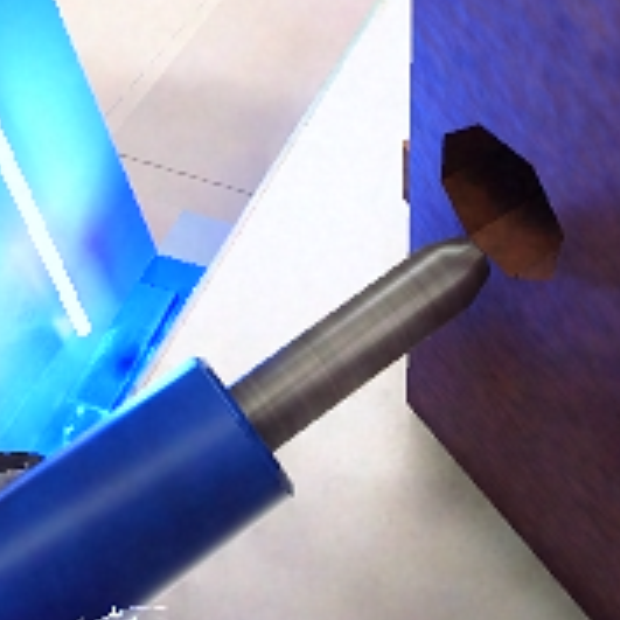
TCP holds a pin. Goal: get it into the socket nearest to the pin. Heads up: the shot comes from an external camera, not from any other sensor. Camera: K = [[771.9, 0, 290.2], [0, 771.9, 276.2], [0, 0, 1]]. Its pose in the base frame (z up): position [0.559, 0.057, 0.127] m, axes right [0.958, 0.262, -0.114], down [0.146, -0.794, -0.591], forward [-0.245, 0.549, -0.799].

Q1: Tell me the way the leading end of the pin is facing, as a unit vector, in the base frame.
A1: [0.66, 0.74, 0.13]
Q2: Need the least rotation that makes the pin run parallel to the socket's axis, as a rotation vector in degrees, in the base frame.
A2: [-5, 5, -1]
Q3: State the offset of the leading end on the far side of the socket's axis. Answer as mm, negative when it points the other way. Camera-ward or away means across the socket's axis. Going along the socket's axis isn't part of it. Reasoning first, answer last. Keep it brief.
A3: Leading end at (475, 254), socket at (496, 205)
Gap along the axis ≈ 2.7 mm
Pushed straight in, it lands at (495, 242)
Its miss has a component of 20.4 px further from the camera
Scale that way ≈ 4.8 px/mm
Offset = 20.4 / 4.8 = 4.2 mm
So: 4.2
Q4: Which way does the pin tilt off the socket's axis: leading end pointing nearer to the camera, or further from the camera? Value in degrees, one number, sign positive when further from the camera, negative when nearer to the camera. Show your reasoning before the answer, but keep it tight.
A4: If it were straight, the pin would be seen about 64° from end-on
It's seen about 70° from end-on
Its back end leans 70 - 64 = 6° further from the camera, so its leading end points nearer to the camera
So: -6
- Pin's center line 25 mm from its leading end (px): (283, 395)
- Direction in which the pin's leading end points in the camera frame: [0.81, -0.57, 0.15]
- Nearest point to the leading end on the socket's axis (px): (475, 218)
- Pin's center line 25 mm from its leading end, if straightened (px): (275, 378)
